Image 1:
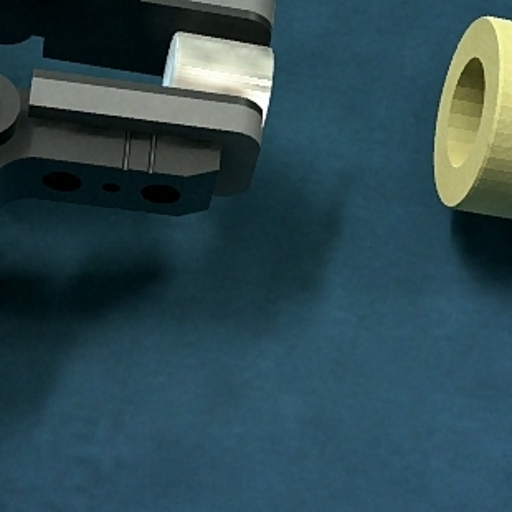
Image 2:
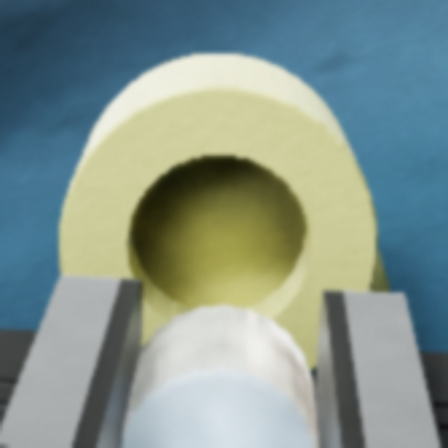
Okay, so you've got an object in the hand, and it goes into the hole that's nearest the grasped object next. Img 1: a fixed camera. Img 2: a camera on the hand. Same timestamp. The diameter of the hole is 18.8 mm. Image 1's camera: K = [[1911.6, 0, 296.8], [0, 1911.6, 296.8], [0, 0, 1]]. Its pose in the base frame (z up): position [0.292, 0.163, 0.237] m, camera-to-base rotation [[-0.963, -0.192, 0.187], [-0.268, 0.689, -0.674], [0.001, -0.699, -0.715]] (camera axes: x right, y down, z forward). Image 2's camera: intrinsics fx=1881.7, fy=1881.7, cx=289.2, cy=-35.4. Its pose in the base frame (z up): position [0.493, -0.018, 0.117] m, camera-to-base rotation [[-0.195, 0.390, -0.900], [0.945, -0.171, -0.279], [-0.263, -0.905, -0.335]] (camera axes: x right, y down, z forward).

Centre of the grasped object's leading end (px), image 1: (263, 94)
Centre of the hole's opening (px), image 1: (465, 112)
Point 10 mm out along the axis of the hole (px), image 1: (409, 102)
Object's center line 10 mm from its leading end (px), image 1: (205, 84)
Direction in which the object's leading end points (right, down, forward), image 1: [0.97, 0.15, 0.18]
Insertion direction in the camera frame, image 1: [0.96, 0.15, 0.22]
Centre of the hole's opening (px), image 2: (219, 245)
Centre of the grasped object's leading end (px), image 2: (220, 394)
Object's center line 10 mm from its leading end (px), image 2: (218, 436)
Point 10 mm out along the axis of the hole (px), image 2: (219, 267)
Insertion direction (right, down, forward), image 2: [-0.04, -0.07, 1.00]
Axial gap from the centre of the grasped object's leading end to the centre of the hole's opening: 0.0340 m
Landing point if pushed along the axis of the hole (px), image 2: (218, 298)
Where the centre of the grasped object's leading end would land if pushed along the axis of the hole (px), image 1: (454, 128)
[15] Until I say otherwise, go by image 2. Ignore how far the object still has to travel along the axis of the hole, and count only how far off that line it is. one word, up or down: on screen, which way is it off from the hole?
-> down
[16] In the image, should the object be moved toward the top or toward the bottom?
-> Top
